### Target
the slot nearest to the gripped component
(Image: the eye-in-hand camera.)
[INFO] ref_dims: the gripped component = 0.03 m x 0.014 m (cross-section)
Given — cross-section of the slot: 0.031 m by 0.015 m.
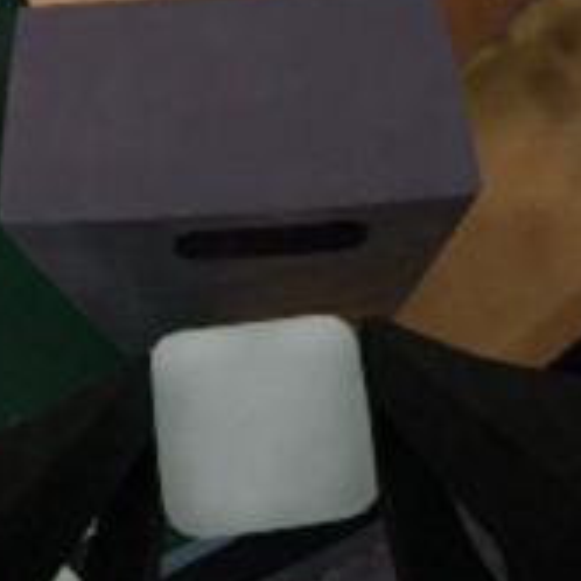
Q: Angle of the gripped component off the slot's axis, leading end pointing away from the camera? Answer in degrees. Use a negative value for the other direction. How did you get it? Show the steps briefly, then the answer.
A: If it were straight, the gripped component would be seen about 78° from end-on
It's seen about 81° from end-on
Its tail end leans 81 - 78 = 3° farther from the camera, so its leading end points closer to the camera
=> -3
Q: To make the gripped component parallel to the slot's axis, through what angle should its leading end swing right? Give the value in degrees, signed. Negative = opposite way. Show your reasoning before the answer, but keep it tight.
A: Leading end at (249, 326)
30 mm back along its center line: (276, 527)
If it were straight, that would be at (261, 529)
The difference has a component of 15.6 px right
At about 7.28 px/mm, that's 15.6 / 7.28 = 2.1 mm
Its tail end leans asin(2.1 / 30) = 4° that way, so its leading end points left
=> 4
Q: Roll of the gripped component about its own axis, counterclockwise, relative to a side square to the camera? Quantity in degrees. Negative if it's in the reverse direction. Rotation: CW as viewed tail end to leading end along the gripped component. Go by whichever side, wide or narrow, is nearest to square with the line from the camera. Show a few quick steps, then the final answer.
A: Across its leading end, its midline runs from (157, 335) to (338, 314)
Square to the camera, that would run from (158, 336) to (339, 312)
So it's rolled about 4° clockwise
=> -4
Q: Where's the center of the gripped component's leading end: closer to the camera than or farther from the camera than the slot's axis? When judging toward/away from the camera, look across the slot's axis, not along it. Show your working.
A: Leading end at (249, 326), slot at (271, 242)
Gap along the axis ≈ 13.7 mm
Pushed straight in, it lands at (243, 238)
Its miss has a component of 5.9 px closer to the camera
Scale that way ≈ 2.03 px/mm
Offset = 5.9 / 2.03 = 2.9 mm
=> closer
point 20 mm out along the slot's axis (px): (281, 368)
